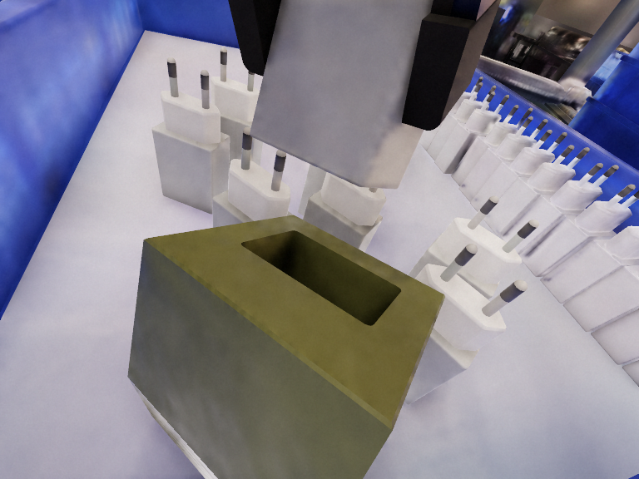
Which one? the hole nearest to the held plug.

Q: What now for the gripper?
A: Twist the held plug 5° anticlockwise, as seen from its rear end. Move the held plug 10 mm to the right and 4 mm toward the viewer. Then slide it straight in.
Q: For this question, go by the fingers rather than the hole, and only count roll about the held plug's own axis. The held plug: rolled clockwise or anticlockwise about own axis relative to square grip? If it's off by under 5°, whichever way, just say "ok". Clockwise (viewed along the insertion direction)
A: Clockwise
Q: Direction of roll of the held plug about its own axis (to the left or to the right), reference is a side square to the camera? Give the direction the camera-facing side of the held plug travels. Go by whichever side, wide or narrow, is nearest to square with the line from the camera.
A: Left
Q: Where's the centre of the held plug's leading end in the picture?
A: (323, 163)
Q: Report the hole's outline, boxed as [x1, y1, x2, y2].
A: [238, 229, 402, 328]
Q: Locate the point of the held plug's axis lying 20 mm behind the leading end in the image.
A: (350, 84)
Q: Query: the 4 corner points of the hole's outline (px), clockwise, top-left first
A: (238, 243), (294, 229), (402, 289), (371, 328)
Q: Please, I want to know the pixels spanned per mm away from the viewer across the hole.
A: 1.5
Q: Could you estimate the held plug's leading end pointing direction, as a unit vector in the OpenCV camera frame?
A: [-0.32, 0.88, 0.35]
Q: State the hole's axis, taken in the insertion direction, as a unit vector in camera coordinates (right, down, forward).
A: [-0.31, 0.88, 0.35]
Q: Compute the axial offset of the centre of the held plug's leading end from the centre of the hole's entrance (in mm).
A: 27
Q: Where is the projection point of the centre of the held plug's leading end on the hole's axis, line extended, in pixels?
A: (357, 177)
